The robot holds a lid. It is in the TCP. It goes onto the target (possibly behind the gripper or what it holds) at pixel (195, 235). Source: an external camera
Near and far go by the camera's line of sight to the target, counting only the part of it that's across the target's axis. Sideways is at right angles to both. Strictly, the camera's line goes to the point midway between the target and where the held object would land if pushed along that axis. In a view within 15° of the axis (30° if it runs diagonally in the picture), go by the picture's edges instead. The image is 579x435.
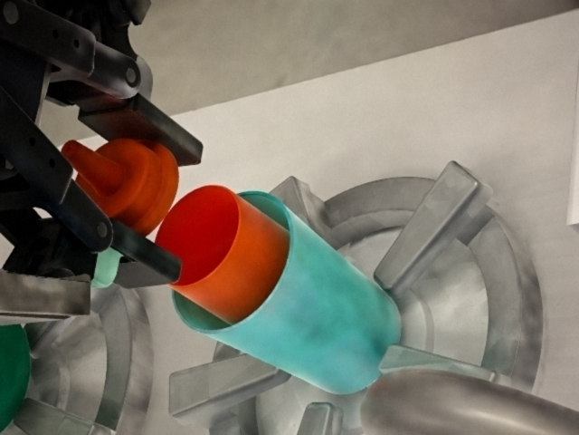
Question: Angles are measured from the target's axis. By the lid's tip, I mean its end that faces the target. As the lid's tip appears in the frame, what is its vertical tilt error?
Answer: Tip tilted down
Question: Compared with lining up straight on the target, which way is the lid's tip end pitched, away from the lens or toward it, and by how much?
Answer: Away from the lens, 3°
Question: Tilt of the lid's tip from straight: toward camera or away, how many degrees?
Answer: Away, 3°
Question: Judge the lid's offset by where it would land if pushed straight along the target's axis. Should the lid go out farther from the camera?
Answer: No
